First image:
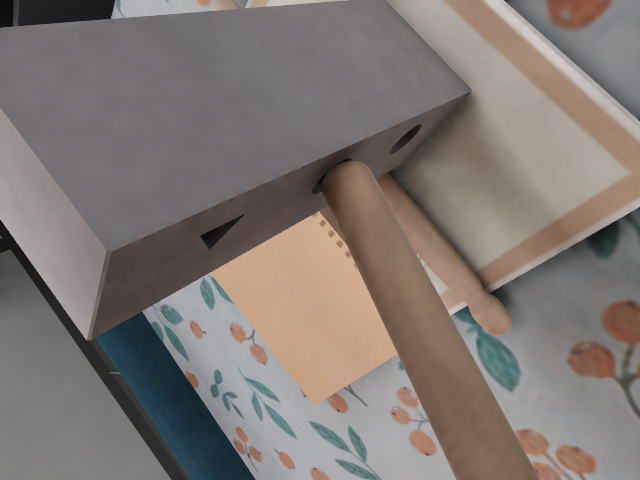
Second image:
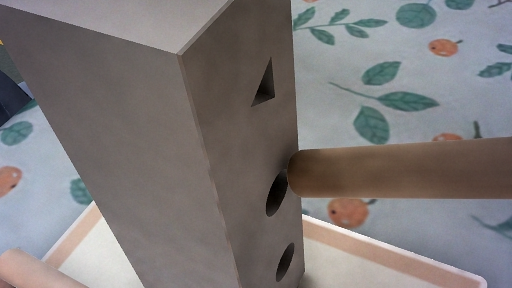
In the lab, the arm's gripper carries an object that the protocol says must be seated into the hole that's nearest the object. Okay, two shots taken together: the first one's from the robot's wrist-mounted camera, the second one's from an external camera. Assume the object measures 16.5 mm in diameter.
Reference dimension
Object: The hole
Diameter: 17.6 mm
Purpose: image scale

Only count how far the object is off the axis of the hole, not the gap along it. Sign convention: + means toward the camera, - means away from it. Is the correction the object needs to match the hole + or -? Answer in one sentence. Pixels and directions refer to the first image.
The correction is -.

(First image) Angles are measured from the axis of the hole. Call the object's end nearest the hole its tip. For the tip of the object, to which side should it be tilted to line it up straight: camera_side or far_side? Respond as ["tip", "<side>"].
["tip", "camera_side"]

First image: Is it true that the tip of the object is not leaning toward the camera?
Yes

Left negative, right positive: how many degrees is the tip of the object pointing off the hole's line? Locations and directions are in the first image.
12°

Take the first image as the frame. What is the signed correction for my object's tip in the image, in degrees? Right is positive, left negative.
-12°

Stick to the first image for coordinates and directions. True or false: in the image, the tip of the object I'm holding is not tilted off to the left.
True

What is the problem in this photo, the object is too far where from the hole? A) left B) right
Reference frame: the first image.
B

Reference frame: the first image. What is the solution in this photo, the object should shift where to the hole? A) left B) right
A
